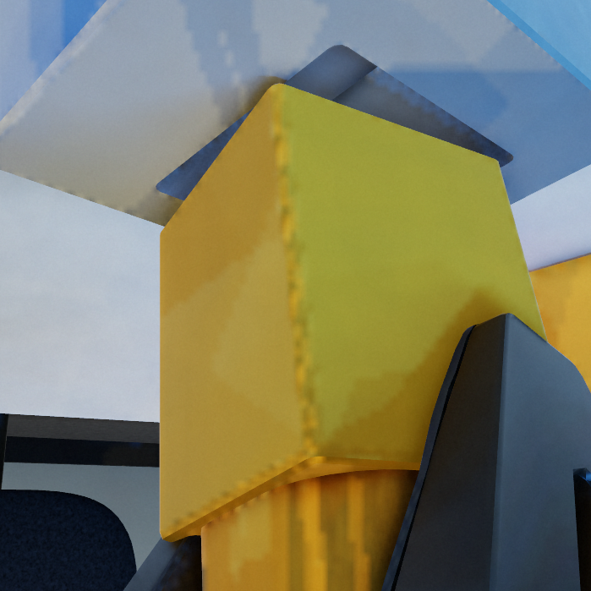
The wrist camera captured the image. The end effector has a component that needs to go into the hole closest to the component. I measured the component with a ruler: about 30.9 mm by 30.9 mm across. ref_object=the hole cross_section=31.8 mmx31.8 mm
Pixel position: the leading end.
[323, 198]
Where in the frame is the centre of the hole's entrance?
[335, 173]
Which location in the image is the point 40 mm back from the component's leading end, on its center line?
[367, 537]
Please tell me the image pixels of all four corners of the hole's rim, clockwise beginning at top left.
[151, 188], [338, 40], [517, 158], [334, 257]
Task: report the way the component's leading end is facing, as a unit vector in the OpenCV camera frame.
[-0.10, -0.87, 0.49]
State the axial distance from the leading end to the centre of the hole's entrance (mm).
2 mm
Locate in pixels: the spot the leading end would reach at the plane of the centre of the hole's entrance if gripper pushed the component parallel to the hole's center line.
[321, 181]
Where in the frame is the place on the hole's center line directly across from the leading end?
[337, 190]
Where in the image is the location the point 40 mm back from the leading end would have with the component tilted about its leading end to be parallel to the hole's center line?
[361, 541]
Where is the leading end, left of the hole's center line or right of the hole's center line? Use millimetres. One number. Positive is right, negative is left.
-2
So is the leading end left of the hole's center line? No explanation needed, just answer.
Yes
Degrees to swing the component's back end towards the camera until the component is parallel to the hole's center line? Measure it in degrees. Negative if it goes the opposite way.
-3
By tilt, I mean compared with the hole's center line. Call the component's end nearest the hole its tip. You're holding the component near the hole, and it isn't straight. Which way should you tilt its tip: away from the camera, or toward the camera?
toward
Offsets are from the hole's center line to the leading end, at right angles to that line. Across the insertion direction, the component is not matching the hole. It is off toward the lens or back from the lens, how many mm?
Back from the lens, 2 mm.
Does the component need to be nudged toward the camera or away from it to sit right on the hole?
Toward it
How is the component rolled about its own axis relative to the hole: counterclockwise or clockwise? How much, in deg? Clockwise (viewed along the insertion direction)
Counterclockwise, 12°
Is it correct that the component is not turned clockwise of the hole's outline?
Yes
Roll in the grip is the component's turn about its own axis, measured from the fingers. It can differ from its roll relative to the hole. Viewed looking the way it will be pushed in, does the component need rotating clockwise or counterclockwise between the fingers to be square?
clockwise
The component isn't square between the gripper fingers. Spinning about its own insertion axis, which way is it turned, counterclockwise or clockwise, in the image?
counterclockwise
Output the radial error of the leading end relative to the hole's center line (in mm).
2 mm
